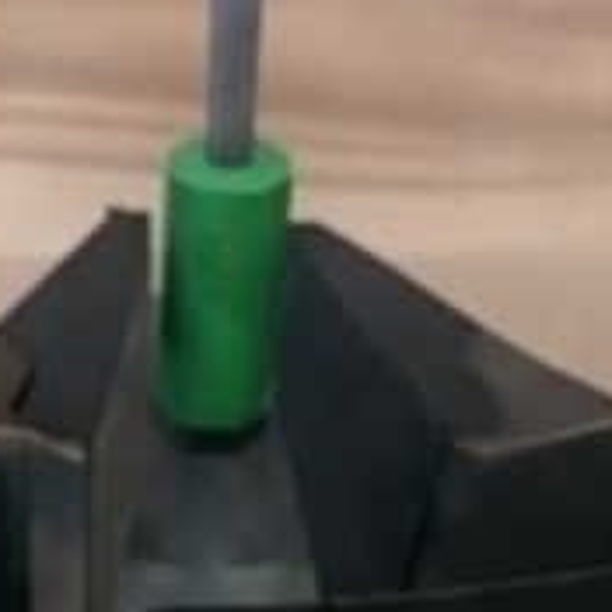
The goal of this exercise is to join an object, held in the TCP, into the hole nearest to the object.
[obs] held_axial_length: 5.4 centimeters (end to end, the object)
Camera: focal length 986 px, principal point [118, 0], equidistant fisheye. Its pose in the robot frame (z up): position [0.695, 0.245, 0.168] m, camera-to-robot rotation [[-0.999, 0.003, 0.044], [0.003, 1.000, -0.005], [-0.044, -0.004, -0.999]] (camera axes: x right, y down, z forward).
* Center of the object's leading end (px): [213, 392]
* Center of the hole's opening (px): [213, 411]
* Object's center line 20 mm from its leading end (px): [223, 249]
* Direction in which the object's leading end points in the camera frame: [-0.01, 0.95, 0.30]
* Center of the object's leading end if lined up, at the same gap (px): [215, 375]
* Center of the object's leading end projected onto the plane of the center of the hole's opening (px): [211, 427]
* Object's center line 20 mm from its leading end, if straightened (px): [220, 262]

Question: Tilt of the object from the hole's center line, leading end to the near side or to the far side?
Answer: Near side

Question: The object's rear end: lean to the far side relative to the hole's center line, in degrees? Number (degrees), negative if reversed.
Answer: +6.9

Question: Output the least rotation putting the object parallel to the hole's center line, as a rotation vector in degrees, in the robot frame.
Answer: [-7, 1, 1]

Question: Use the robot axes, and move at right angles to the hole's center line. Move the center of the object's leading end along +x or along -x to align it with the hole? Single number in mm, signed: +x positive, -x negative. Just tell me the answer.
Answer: 0

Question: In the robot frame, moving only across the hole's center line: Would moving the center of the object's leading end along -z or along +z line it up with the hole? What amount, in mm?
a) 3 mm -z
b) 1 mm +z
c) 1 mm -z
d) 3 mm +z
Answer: a

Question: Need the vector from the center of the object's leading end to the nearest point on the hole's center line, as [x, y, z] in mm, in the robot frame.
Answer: [-0.3, -1.2, -2.5]

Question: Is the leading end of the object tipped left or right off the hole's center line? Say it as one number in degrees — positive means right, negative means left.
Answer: -0.7

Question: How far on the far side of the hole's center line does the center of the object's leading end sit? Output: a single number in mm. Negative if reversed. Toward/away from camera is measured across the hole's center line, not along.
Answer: -3

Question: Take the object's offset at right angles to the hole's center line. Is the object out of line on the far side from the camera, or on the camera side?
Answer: On the camera side, 3 mm.
